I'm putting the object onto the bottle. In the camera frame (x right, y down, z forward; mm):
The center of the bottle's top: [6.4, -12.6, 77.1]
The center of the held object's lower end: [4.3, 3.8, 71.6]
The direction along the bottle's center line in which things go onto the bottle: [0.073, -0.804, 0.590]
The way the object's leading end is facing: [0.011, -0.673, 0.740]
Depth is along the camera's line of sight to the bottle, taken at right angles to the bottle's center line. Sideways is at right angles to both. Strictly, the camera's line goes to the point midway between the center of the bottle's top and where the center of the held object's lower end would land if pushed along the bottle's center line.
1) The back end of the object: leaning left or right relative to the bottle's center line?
right
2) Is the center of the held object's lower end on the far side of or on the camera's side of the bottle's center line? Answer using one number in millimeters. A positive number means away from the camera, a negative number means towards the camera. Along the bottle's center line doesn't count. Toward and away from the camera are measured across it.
5
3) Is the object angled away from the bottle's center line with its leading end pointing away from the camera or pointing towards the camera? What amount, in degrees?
away, 11 deg
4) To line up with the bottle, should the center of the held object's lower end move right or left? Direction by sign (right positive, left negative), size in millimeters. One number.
1
